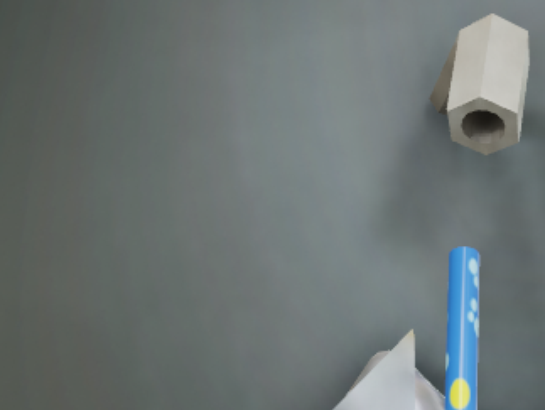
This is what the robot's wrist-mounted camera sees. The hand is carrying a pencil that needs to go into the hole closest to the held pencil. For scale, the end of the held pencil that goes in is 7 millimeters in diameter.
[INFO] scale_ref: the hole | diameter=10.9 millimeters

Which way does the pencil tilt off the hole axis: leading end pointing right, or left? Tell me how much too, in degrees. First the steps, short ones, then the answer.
Leading end at (464, 254)
30 mm back along its center line: (461, 376)
If it were straight, that would be at (446, 373)
The difference has a component of 14.8 px right
At about 4.63 px/mm, that's 14.8 / 4.63 = 3.2 mm
Its back end leans asin(3.2 / 30) = 6° that way, so its leading end points left
=> 6° left
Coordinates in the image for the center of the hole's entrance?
(483, 127)
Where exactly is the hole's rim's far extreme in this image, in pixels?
(481, 143)
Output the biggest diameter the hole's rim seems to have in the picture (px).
45
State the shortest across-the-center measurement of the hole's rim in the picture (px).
33
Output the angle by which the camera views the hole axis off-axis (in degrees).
48
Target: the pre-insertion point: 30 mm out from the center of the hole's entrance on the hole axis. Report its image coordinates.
(467, 233)
